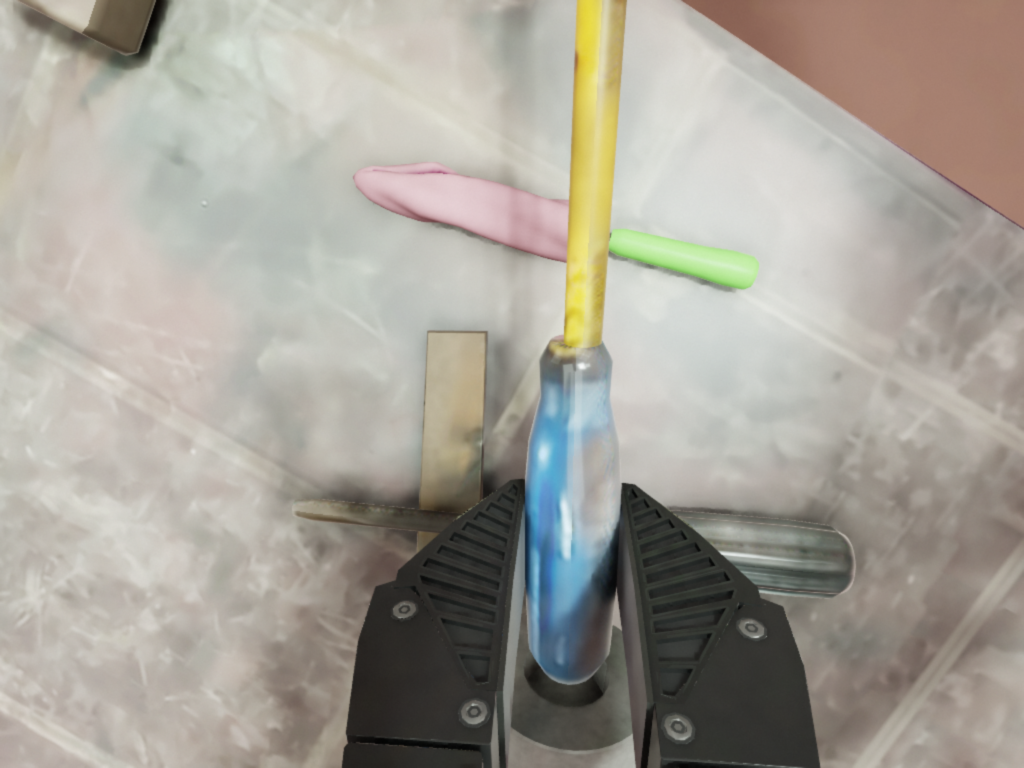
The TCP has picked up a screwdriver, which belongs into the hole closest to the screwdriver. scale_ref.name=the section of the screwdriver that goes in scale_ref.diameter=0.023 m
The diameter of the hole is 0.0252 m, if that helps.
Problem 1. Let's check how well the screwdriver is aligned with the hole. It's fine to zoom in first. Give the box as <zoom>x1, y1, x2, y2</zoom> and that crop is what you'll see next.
<zoom>380, 388, 760, 768</zoom>
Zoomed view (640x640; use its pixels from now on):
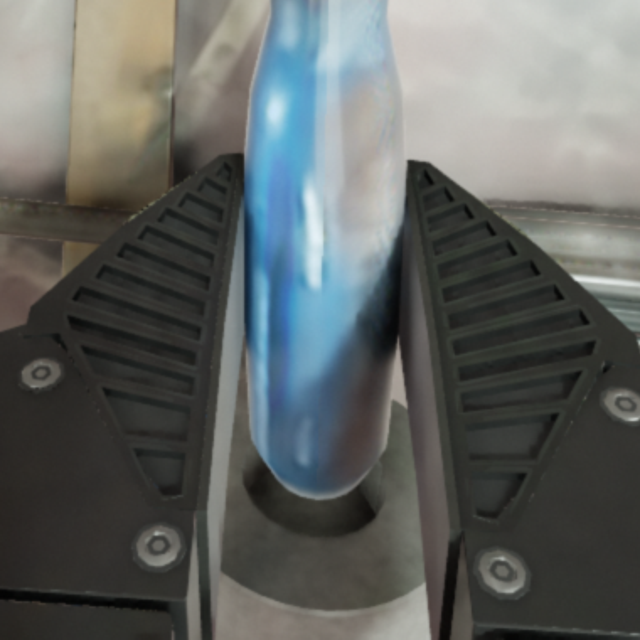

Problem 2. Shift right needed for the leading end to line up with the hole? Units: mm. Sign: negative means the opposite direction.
-0.4

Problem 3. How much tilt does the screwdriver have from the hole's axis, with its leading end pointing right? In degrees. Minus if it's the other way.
3.9

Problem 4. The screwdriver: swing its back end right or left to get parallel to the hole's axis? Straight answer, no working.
right

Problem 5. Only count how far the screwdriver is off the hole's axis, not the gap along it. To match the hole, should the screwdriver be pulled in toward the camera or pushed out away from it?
Pushed out
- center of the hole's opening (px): (314, 475)
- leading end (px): (317, 467)
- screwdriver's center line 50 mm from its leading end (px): (326, 217)
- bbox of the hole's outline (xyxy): [241, 420, 387, 537]
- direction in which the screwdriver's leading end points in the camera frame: [0.01, 0.93, 0.36]
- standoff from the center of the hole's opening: 5.1 mm
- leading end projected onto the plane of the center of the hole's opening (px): (314, 489)
